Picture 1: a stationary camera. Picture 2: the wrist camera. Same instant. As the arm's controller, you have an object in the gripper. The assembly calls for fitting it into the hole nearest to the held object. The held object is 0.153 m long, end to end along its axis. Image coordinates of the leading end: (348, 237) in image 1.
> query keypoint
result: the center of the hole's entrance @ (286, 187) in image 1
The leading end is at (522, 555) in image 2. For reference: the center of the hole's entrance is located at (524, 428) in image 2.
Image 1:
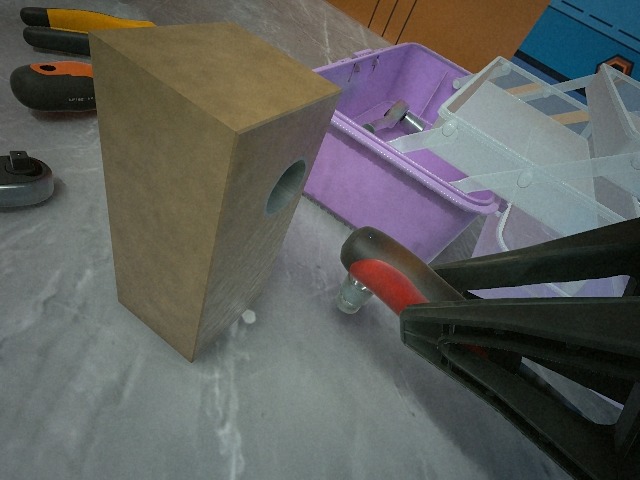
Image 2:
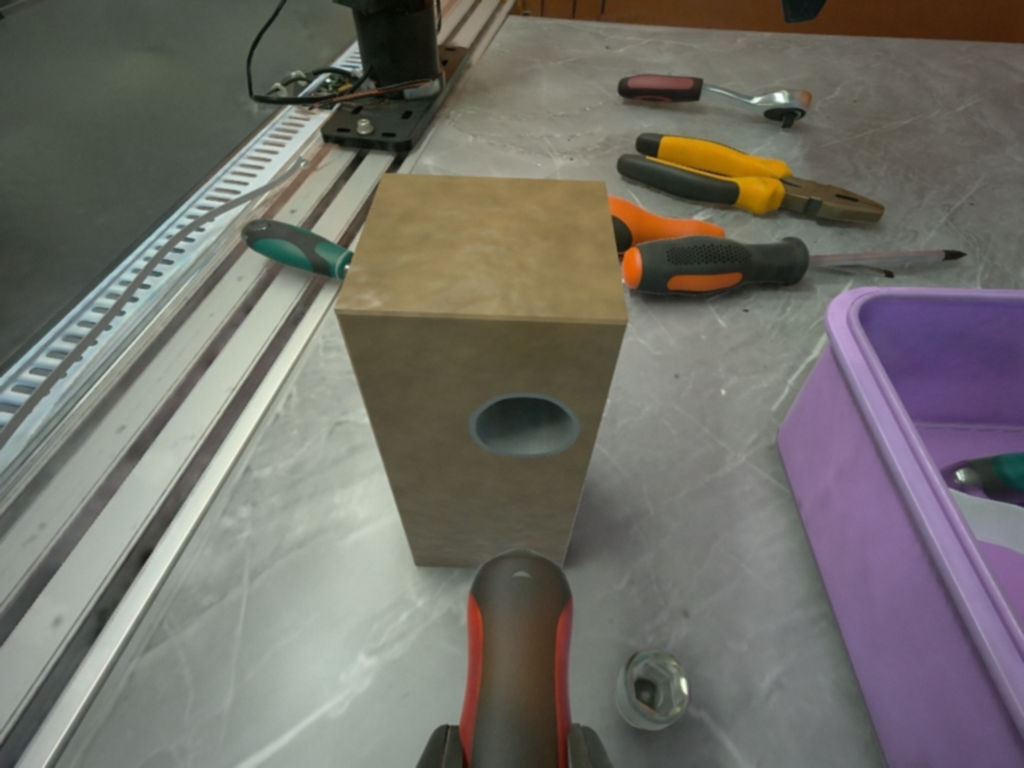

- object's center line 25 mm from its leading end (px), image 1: (403, 283)
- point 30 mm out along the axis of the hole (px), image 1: (354, 234)
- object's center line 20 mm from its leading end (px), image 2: (517, 668)
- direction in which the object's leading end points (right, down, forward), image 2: [0.05, -0.83, 0.56]
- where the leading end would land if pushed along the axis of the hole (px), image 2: (523, 434)
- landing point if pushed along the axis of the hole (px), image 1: (285, 192)
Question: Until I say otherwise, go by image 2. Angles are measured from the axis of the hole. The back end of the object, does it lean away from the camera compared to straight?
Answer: Yes
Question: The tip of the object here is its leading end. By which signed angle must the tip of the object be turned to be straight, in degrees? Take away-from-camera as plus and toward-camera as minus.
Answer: +5°
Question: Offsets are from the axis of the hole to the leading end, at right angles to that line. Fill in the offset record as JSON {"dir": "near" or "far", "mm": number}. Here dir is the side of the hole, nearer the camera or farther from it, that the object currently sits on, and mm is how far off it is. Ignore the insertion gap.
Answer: {"dir": "far", "mm": 2.5}
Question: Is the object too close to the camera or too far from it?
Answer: Too far
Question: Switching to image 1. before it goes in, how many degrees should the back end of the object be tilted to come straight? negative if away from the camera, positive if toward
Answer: +3°
